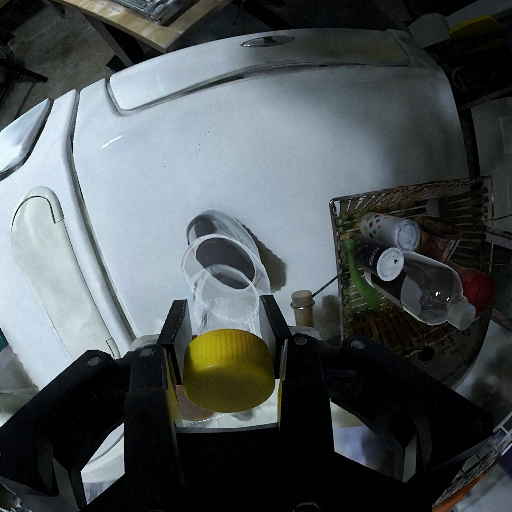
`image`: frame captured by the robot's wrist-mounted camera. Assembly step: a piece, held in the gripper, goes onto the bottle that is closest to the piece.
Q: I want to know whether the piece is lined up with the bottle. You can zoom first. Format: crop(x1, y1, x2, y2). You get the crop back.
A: crop(170, 260, 300, 390)
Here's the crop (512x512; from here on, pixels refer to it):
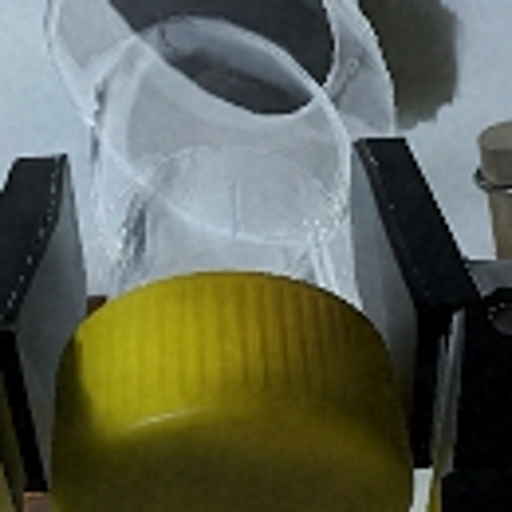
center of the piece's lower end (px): [225, 390]
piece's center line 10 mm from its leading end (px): [231, 466]
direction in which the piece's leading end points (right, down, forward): [-0.14, -0.44, 0.89]
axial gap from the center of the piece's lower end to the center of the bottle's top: 14.6 mm
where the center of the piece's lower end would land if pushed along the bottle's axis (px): [221, 313]
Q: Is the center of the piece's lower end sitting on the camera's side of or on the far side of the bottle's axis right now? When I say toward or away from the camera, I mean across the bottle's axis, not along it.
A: camera's side
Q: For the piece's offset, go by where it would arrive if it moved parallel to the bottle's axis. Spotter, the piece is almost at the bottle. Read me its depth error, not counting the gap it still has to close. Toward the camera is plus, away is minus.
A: +3.7 mm
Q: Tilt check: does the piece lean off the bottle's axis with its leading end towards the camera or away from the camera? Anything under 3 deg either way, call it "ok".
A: towards
